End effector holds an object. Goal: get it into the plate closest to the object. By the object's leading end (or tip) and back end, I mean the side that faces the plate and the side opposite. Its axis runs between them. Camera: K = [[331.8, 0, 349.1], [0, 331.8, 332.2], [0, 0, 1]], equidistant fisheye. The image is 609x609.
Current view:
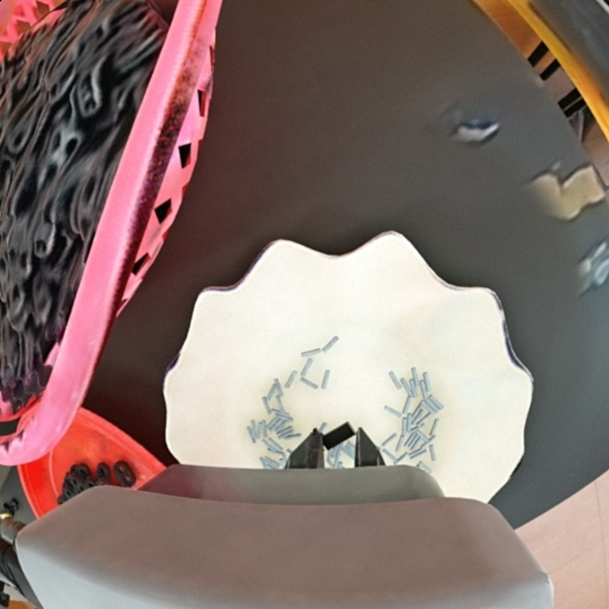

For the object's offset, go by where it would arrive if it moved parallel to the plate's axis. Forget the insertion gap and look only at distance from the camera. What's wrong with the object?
Too close to the camera.
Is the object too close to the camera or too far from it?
Too close
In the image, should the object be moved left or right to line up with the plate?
Right
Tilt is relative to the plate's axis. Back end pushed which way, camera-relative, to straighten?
Away from the camera.
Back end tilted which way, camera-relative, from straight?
Toward the camera.
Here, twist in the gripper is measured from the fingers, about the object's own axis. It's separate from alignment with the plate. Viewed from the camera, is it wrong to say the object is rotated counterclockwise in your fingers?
No
